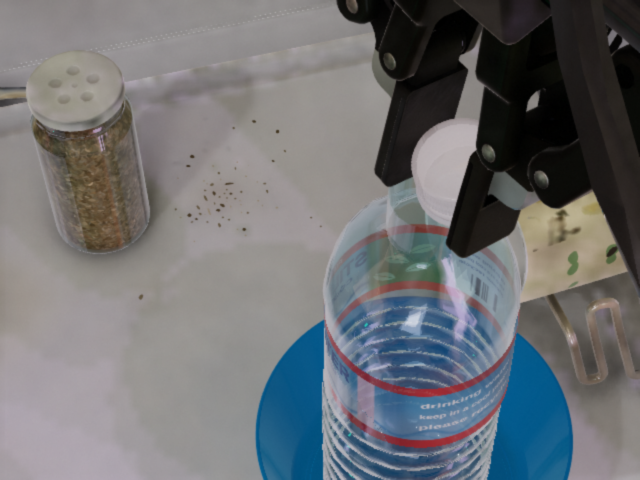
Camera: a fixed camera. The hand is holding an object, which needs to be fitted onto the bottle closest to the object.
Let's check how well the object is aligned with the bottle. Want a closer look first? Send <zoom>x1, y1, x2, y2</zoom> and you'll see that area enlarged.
<zoom>300, 90, 560, 350</zoom>
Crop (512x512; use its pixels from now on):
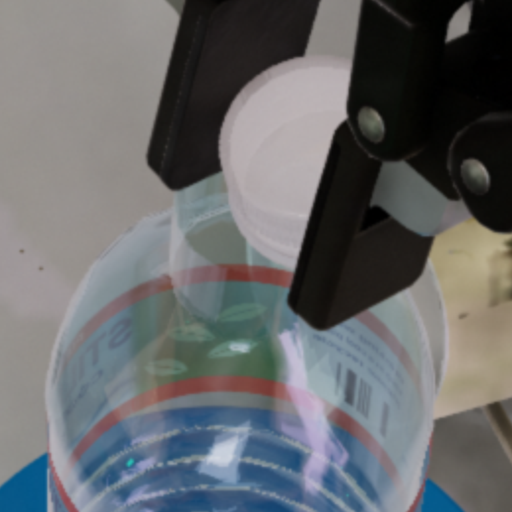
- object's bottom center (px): (326,183)
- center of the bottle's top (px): (255,206)
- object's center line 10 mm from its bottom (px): (316,151)
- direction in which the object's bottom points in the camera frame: [0.22, 0.42, 0.88]
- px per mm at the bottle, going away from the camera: 5.4
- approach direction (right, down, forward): [0.02, 0.58, 0.82]
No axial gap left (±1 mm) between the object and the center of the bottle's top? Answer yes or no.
no
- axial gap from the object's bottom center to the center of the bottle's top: 14.1 mm
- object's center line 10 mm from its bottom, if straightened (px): (330,140)
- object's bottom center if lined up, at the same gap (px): (259,148)
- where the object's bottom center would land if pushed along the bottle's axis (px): (320,241)
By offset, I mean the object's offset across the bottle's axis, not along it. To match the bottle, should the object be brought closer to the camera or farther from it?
Farther
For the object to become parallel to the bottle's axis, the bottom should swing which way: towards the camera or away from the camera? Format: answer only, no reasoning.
towards
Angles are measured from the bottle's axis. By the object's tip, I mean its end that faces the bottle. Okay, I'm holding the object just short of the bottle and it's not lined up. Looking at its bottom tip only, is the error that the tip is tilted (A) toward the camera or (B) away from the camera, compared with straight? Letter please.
B
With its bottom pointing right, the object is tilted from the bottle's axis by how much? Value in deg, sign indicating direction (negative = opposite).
10
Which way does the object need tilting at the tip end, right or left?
Left
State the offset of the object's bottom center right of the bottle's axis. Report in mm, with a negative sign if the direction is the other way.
10.0
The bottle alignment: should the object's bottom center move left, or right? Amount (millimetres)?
10.0 mm left
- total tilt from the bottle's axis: 15°
